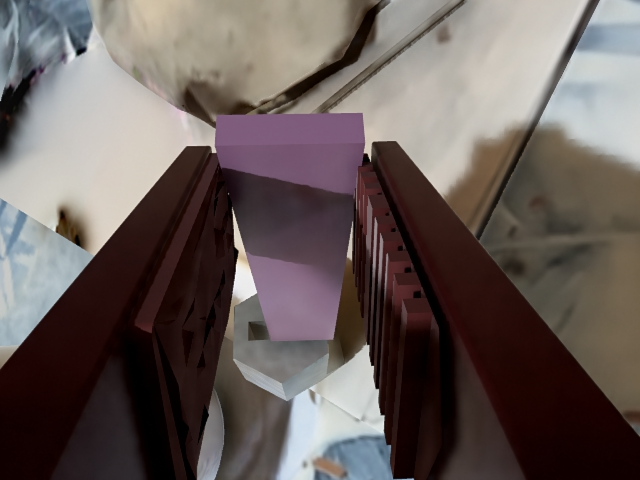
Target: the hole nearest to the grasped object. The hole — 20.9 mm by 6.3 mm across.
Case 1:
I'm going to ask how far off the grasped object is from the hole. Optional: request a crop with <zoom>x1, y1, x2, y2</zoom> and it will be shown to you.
<zoom>210, 210, 380, 380</zoom>
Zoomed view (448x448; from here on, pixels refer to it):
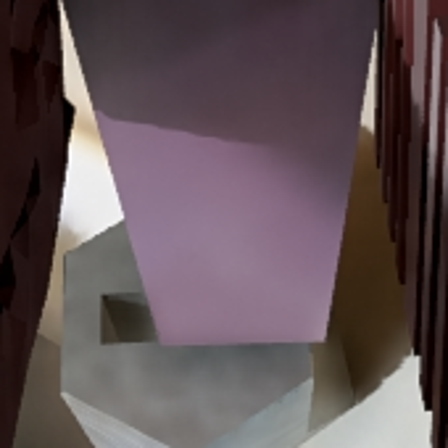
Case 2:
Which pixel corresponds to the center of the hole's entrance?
(185, 314)
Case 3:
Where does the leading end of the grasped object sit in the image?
(242, 323)
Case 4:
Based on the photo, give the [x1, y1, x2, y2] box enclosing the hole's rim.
[100, 285, 272, 344]
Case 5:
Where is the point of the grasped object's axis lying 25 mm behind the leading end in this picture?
(238, 259)
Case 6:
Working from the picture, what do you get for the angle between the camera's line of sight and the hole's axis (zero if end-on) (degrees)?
16
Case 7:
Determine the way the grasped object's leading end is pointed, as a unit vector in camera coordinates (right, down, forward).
[-0.02, 0.43, 0.90]
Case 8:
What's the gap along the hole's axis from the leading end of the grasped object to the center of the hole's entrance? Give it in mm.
3.0 mm
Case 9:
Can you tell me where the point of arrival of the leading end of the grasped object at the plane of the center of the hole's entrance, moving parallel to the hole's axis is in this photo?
(243, 329)
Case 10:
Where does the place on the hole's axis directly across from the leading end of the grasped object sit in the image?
(184, 307)
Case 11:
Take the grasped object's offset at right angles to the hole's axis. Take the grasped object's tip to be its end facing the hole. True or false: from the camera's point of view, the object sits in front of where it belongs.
True
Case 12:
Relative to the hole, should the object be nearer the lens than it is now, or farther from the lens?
Farther
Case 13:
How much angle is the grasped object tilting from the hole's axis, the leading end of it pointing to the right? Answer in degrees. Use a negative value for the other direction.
0
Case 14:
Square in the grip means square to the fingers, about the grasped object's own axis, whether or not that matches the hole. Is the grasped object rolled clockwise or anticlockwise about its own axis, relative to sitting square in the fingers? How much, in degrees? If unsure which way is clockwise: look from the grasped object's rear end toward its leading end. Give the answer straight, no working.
1 degree clockwise
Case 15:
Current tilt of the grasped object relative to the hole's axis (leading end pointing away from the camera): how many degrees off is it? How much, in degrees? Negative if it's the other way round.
0
